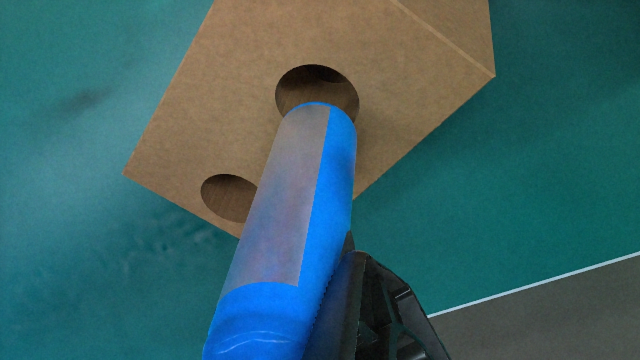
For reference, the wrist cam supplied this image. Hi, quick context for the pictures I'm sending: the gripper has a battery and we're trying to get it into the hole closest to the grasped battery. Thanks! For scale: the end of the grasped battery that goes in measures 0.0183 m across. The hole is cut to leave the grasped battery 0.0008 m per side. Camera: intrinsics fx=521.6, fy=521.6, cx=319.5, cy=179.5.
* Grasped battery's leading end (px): (318, 135)
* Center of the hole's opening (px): (316, 102)
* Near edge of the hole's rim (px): (327, 66)
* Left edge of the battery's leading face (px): (280, 124)
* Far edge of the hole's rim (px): (307, 133)
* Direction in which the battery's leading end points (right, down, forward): [0.10, -0.55, 0.83]
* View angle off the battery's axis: 29 degrees
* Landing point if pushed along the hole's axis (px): (321, 123)
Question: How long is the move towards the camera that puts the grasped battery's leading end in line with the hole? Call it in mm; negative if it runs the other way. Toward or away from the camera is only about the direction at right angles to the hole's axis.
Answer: 5.4
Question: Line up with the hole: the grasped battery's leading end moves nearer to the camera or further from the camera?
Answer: Nearer
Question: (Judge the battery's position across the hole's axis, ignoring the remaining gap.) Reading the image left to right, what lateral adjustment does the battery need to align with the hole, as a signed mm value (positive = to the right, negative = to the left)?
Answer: -2.6 mm
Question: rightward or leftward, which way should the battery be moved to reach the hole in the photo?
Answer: leftward
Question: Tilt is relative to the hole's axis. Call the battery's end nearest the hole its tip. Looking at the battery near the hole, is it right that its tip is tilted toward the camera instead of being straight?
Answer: No
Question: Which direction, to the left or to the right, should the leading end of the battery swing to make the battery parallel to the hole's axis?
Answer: Right
